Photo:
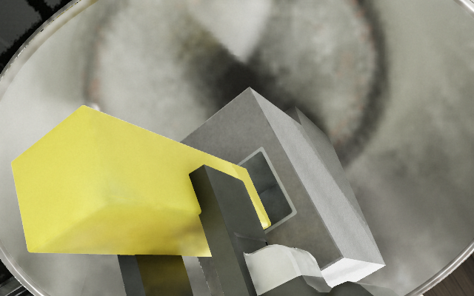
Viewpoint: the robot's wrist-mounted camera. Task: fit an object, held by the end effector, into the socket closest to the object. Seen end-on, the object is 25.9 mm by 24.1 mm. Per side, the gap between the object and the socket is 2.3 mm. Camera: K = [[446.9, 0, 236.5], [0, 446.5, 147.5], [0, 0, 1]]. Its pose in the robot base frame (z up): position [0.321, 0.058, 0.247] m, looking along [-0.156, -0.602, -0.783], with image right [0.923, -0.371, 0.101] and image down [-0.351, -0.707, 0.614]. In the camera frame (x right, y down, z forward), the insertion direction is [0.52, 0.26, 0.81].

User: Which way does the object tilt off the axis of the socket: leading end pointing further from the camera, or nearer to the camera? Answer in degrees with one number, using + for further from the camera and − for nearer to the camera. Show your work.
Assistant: If it were straight, the object would be seen about 34° from end-on
It's seen about 30° from end-on
Its rear end leans 34 - 30 = 4° nearer to the camera, so its leading end points further from the camera
Answer: 4
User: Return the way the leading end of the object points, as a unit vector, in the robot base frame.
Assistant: [0.23, -0.84, -0.48]
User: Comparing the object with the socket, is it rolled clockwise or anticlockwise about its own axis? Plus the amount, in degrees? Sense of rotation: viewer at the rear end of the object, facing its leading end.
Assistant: 3° clockwise
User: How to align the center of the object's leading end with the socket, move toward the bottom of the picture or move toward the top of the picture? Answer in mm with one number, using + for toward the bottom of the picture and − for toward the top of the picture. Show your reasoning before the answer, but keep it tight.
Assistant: Leading end at (231, 212), socket at (245, 201)
Gap along the axis ≈ 7.7 mm
Pushed straight in, it lands at (241, 215)
Its miss has a component of 14.7 px toward the bottom of the picture
Scale that way ≈ 2.58 px/mm
Offset = 14.7 / 2.58 = 5.7 mm
Answer: -5.7
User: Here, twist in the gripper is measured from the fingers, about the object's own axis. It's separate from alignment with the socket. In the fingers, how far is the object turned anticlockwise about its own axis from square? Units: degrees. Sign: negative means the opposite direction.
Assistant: 1
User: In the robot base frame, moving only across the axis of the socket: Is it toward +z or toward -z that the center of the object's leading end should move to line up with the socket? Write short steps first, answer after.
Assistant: Move toward the bottom of the picture ≈ -5.7 mm, along [-0.57, -0.50, 0.65]
Move further from the camera ≈ 0.1 mm, along [-0.78, 0.07, -0.63]
z: -5.7 × 0.65 + 0.1 × -0.63 = -3.8 mm
Answer: -z
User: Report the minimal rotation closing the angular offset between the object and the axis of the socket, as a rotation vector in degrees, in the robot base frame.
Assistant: [-3, -2, 1]
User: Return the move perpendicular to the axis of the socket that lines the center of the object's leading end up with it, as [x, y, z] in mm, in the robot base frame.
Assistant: [3.2, 2.8, -3.8]
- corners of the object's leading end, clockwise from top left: (193, 201), (246, 167), (272, 225), (215, 257)
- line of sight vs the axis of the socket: 32°
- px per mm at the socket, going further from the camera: 2.2
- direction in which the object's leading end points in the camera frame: [0.48, 0.22, 0.85]
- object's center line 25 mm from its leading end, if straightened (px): (190, 201)
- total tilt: 4°
